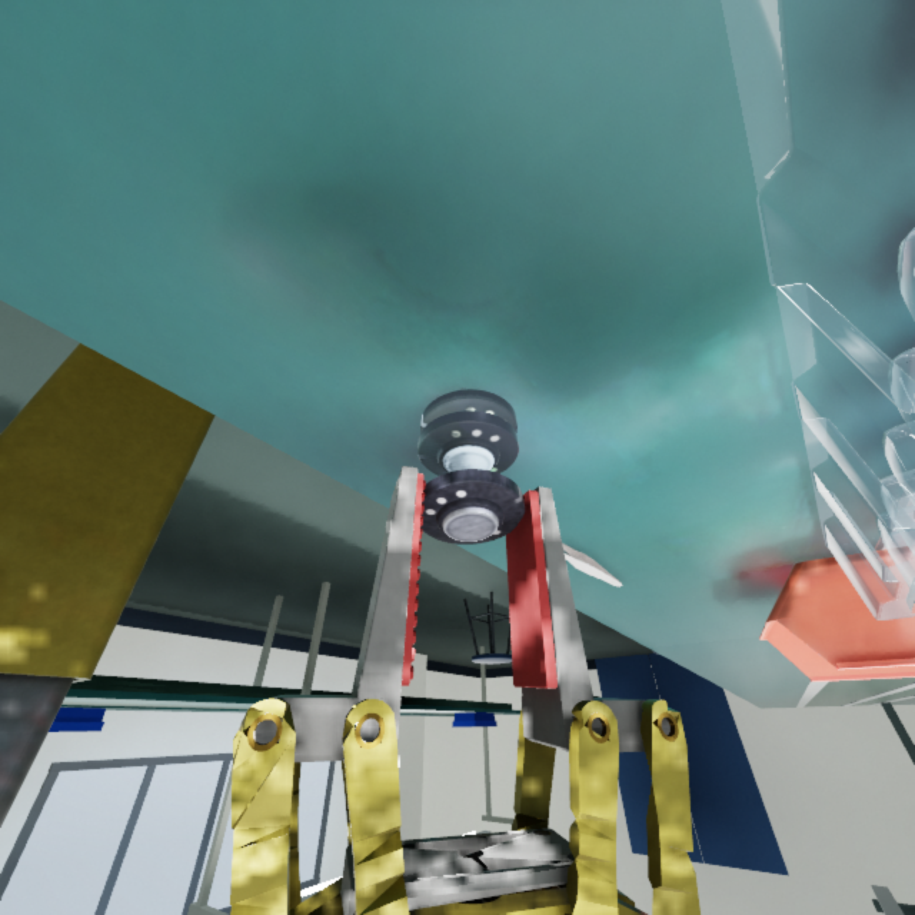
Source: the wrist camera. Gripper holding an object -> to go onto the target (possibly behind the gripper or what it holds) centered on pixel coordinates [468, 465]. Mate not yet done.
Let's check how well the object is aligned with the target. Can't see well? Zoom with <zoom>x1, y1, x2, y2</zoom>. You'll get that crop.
<zoom>400, 400, 570, 570</zoom>
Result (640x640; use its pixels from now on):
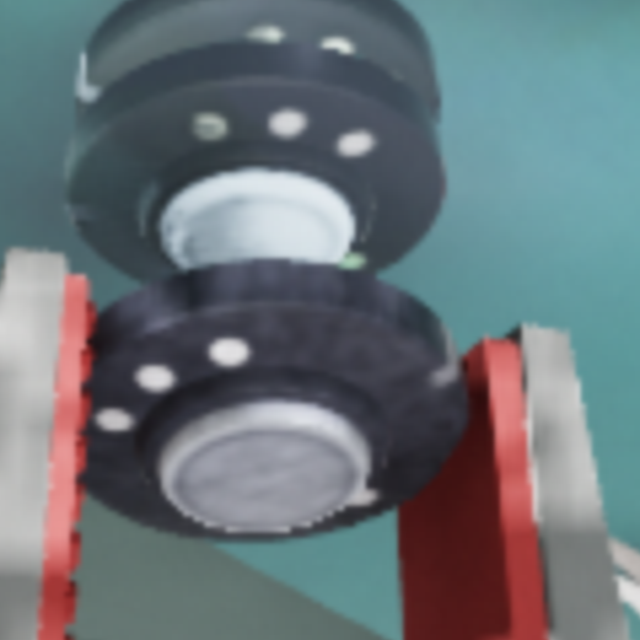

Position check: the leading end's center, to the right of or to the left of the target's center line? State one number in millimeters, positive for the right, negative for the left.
-0.2

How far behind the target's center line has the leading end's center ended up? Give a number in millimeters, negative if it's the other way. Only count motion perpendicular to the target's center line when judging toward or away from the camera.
2.9

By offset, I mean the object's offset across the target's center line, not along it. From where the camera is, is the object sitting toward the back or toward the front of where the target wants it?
back

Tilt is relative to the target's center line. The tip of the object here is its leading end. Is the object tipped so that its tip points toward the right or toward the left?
Its tip points toward the left.

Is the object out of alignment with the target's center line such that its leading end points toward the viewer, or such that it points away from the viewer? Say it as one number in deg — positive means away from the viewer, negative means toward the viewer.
7.8

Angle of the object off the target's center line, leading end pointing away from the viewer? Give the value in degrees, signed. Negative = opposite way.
7.8
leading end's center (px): [259, 388]
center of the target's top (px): [256, 245]
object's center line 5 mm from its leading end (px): [262, 435]
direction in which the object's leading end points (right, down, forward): [-0.03, -0.73, 0.68]
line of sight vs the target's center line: 56.0 degrees
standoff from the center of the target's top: 13.6 mm
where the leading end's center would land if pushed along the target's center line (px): [255, 262]
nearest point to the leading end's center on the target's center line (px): [260, 372]
